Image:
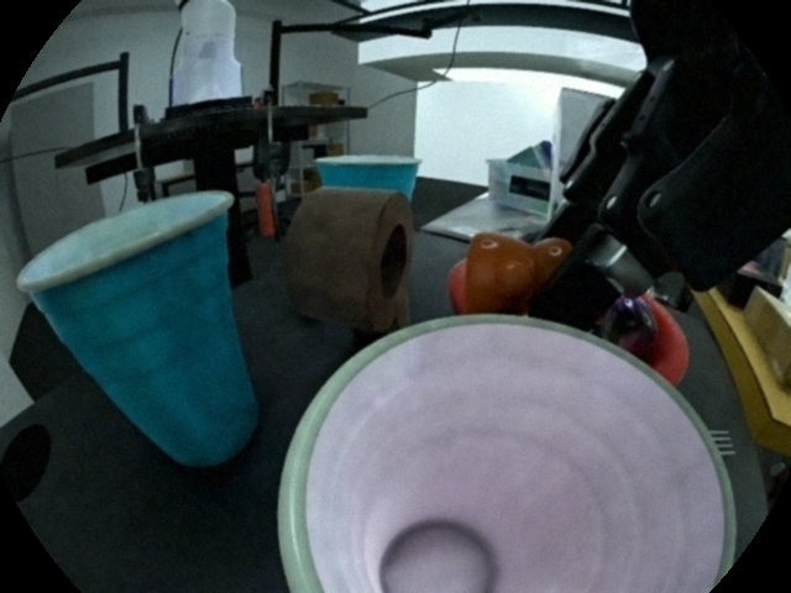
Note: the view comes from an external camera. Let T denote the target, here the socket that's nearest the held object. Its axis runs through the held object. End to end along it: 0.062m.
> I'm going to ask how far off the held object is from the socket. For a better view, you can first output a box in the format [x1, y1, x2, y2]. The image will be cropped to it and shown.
[290, 140, 570, 420]
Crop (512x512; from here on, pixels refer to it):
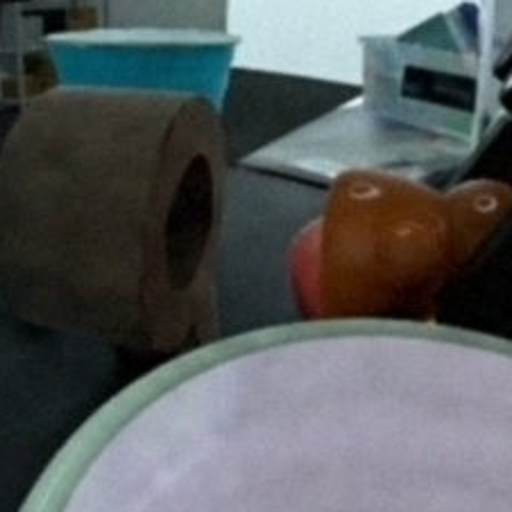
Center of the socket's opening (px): (191, 224)
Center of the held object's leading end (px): (322, 249)
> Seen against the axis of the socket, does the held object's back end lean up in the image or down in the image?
Up
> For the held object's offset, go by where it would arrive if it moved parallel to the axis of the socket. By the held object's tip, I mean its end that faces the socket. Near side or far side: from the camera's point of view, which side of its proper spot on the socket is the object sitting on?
Near side
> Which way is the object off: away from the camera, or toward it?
toward
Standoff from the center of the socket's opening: 3.46 cm
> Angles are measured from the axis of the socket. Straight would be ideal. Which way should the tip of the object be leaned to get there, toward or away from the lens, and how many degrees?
Toward the lens, 4°
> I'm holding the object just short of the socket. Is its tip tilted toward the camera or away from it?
Away from the camera.
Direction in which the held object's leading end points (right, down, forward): [-0.94, -0.07, 0.33]
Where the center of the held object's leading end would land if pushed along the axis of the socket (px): (171, 225)
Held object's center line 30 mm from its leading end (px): (460, 259)
